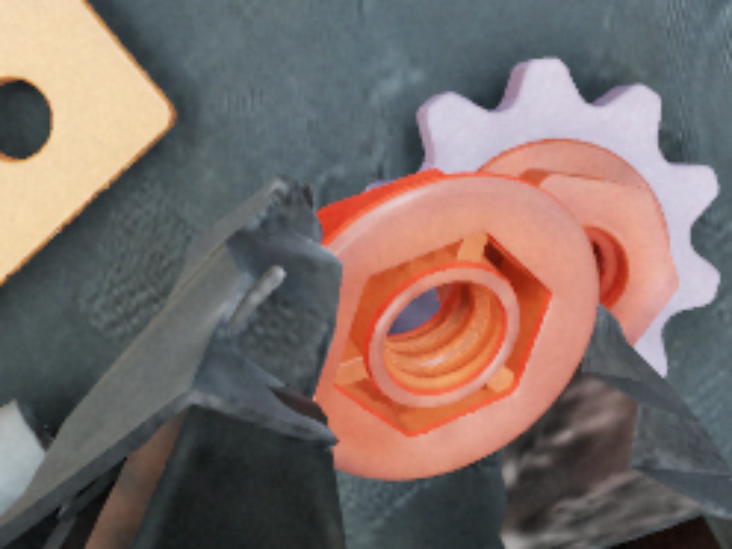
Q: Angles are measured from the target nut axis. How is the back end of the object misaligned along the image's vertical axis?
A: Tilted down
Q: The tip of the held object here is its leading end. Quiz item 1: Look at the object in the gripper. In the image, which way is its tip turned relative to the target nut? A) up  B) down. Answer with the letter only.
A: A
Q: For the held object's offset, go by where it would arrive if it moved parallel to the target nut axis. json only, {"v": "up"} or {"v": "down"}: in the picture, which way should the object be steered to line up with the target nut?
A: {"v": "down"}
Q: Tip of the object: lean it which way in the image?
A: Right
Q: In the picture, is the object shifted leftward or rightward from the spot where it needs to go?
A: It's shifted leftward.
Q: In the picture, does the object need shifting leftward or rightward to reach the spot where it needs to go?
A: It needs shifting rightward.
